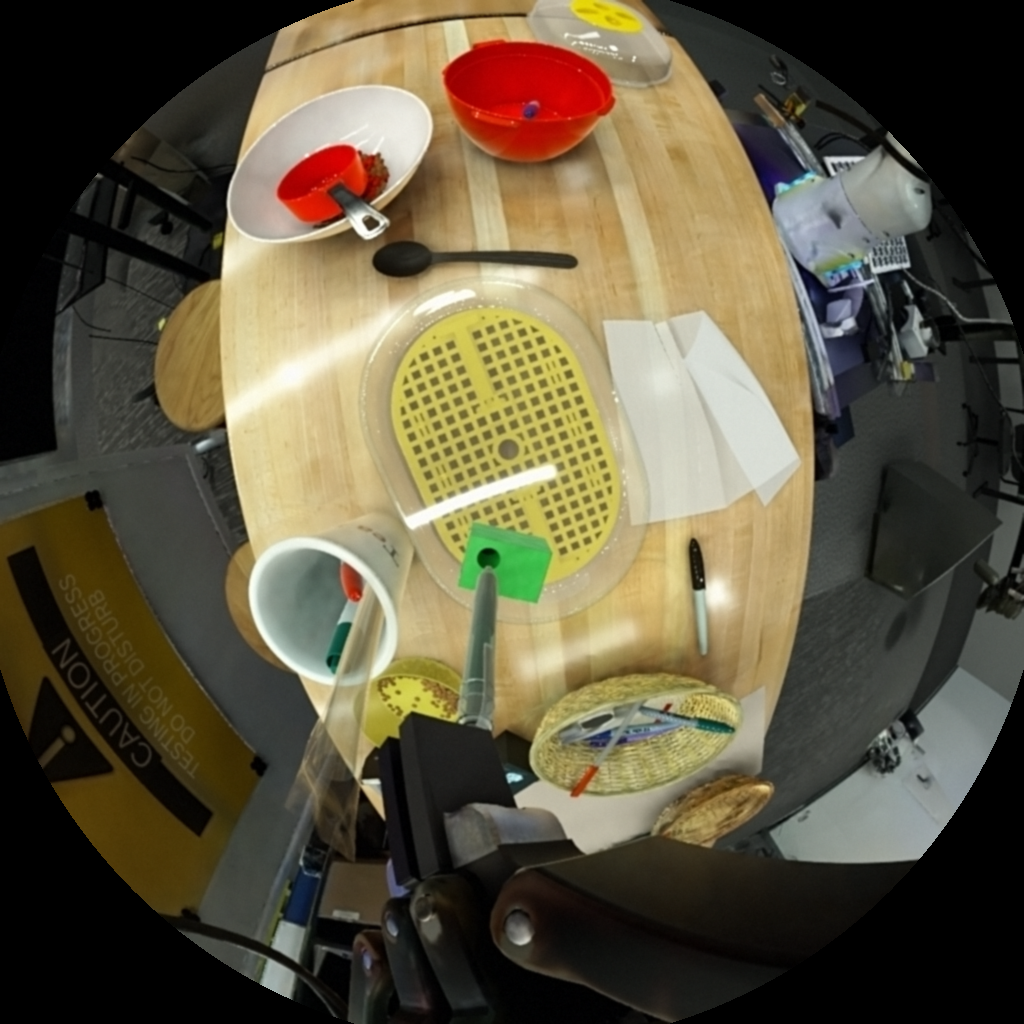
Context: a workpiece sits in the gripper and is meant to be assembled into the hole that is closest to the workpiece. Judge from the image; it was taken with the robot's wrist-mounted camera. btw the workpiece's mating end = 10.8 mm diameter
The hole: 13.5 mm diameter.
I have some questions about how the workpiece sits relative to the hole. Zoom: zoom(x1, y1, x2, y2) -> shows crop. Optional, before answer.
zoom(440, 510, 540, 610)
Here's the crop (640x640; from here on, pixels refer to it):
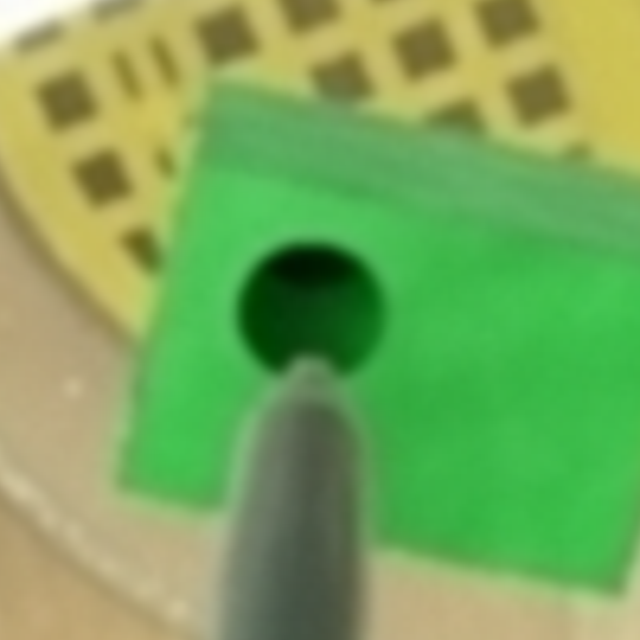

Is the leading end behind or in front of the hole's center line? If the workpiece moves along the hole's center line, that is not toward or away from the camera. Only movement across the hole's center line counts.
behind

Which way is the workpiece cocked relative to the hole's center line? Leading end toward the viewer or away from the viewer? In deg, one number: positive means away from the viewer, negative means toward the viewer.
-0.2
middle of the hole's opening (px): (311, 313)
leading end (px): (312, 371)
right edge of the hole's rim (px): (387, 314)
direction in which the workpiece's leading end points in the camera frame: [-0.03, -0.22, 0.97]
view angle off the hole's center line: 20.0 degrees
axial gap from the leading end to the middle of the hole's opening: 2.4 mm
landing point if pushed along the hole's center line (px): (312, 361)
